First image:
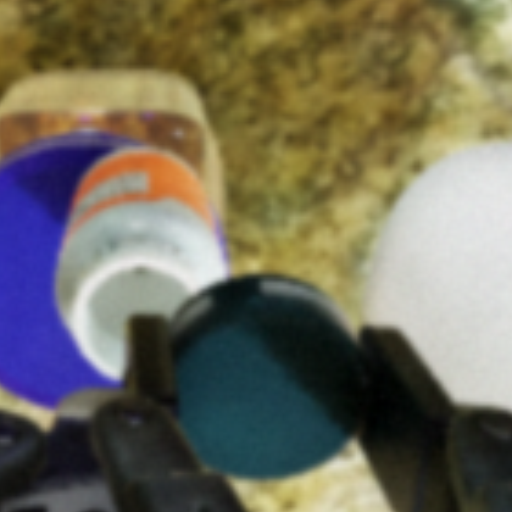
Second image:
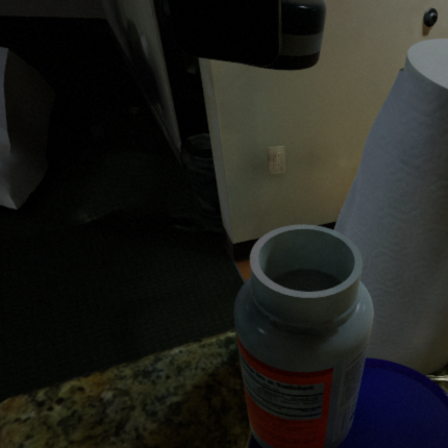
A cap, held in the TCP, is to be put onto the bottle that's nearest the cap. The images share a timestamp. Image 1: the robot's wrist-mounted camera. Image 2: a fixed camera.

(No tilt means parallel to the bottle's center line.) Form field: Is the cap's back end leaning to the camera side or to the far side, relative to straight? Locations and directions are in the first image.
The back end leans 7.7° to the far side.

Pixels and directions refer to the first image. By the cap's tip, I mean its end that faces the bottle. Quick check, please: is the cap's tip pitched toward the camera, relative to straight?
Yes

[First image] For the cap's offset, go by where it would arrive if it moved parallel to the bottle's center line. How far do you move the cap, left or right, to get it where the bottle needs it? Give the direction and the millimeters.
24.5 mm left

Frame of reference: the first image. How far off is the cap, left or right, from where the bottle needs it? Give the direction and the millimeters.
24.5 mm right

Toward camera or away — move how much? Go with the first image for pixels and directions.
14.2 mm away from the camera.
